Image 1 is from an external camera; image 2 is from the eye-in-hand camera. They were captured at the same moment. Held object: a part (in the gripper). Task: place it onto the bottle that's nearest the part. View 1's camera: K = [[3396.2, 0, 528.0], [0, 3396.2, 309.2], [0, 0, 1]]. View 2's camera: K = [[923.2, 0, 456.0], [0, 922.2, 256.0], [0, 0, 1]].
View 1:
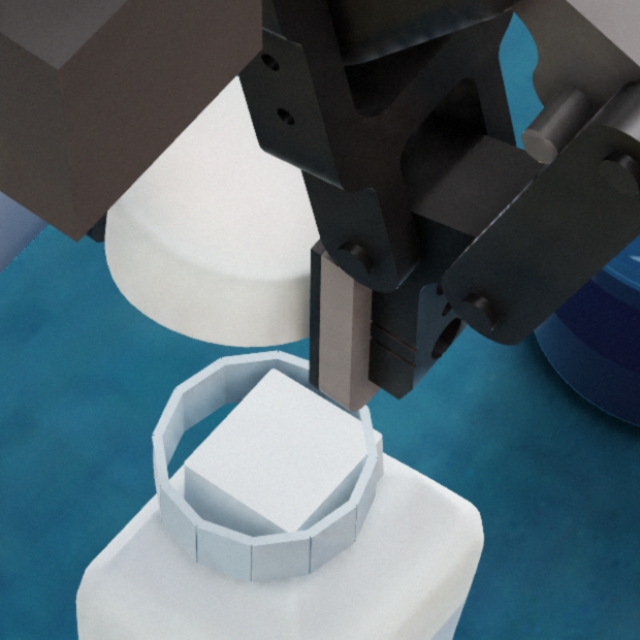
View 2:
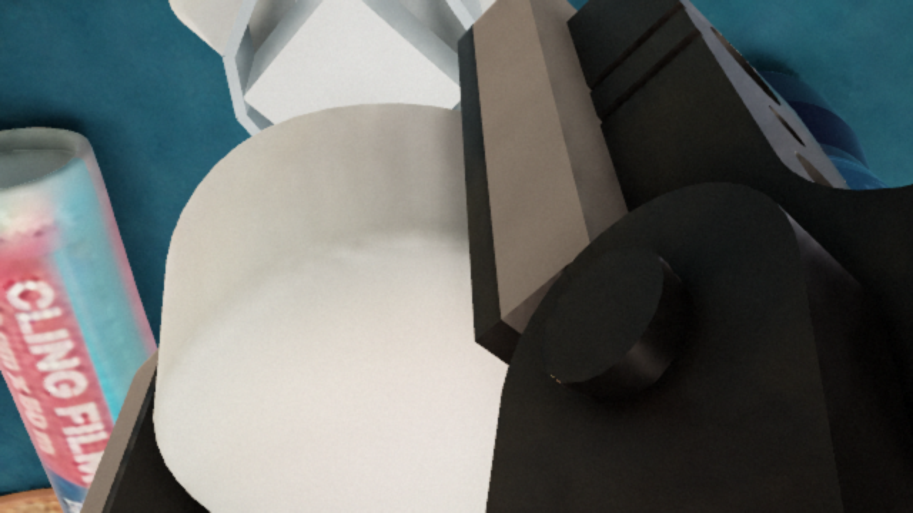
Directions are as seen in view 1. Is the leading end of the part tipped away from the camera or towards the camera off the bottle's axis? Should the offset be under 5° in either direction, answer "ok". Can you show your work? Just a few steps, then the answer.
If it were straight, the part would be seen about 33° from end-on
It's seen about 40° from end-on
Its rear end leans 40 - 33 = 7° away from the camera, so its leading end points towards the camera
Answer: Towards

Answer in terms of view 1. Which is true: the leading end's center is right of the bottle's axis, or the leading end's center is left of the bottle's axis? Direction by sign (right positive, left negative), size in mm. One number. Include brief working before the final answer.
Leading end at (242, 246), bottle at (267, 446)
Gap along the axis ≈ 44.5 mm
Pushed straight on, it lands at (242, 416)
Its miss has a component of 25.1 px left
Scale that way ≈ 7.02 px/mm
Offset = 25.1 / 7.02 = 3.6 mm
Answer: -3.6

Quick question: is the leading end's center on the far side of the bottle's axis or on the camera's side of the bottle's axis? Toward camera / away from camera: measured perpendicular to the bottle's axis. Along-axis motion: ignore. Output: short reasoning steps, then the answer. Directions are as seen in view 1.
View 1: leading end at (242, 246), bottle at (267, 446)
View 2: leading end at (393, 287), bottle at (358, 81)
Let g be the gap along the axis, d the offset away from view 1's camera, and s the offset to the right in view 1
s ≈ -3.6 mm
In view 1 it looks 26.4 mm out along the axis: 0.5 g + 0.87 d + 0.01 s = 26.4
In view 2 it looks 4.7 mm across the axis (right is positive): 1.0 d + 0.08 s = 4.7
Solving: g = 44.2 mm, d = 5.0 mm
Answer: Far side

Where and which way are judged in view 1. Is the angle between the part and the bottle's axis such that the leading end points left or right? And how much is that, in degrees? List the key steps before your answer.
Leading end at (242, 246)
10 mm back along its center line: (250, 197)
If it were straight, that would be at (242, 204)
The difference has a component of 8.6 px right
At about 7.72 px/mm, that's 8.6 / 7.72 = 1.1 mm
Its rear end leans asin(1.1 / 10) = 6° that way, so its leading end points left
Answer: 6° left
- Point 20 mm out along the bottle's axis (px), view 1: (268, 374)
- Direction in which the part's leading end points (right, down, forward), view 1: [-0.18, 0.63, 0.76]
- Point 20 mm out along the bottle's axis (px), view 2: (348, 166)
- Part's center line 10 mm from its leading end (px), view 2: (406, 384)
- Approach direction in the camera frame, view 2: [-0.04, -0.59, 0.80]
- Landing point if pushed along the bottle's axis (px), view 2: (400, 56)
